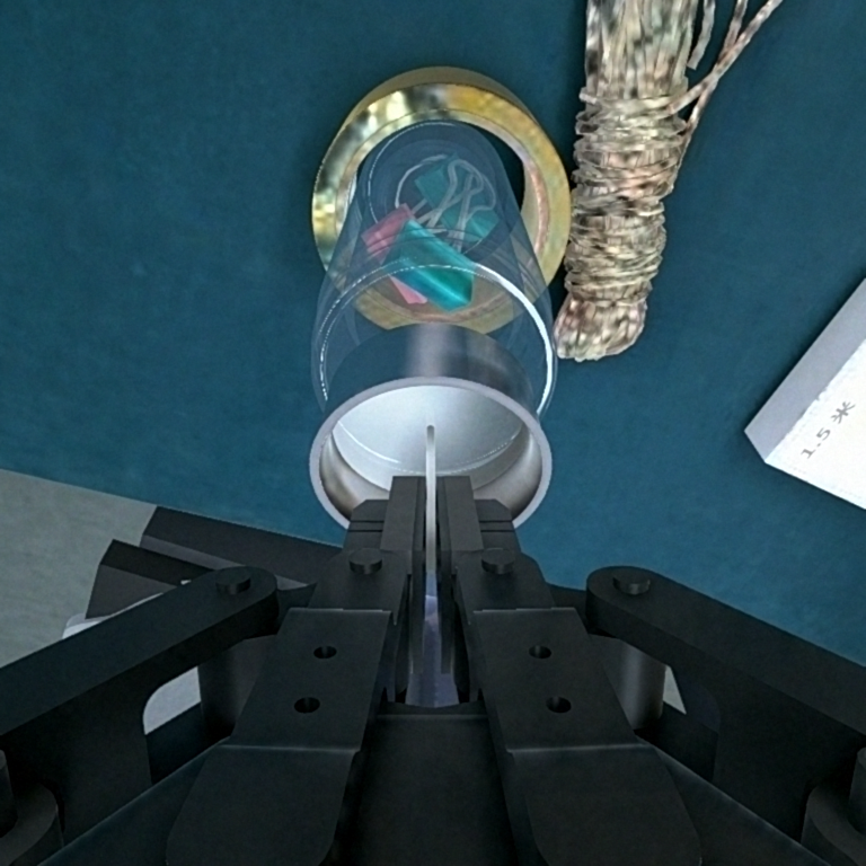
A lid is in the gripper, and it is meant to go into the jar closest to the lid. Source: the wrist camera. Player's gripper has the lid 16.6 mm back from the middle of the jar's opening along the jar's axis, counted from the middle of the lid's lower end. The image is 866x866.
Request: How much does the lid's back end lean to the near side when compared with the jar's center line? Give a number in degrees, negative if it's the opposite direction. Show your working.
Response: If it were straight, the lid would be seen about 29° from end-on
It's seen about 39° from end-on
Its back end leans 39 - 29 = 10° to the far side, so its leading end points to the near side
=> -10
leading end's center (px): (430, 409)
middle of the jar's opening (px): (434, 375)
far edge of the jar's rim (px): (434, 467)
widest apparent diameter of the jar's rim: 218 px
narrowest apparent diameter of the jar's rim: 197 px
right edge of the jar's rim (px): (544, 374)
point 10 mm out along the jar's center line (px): (434, 393)
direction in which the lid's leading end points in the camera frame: [0.00, -0.66, 0.75]
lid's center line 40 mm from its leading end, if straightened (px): (430, 512)
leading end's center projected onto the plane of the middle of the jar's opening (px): (430, 376)
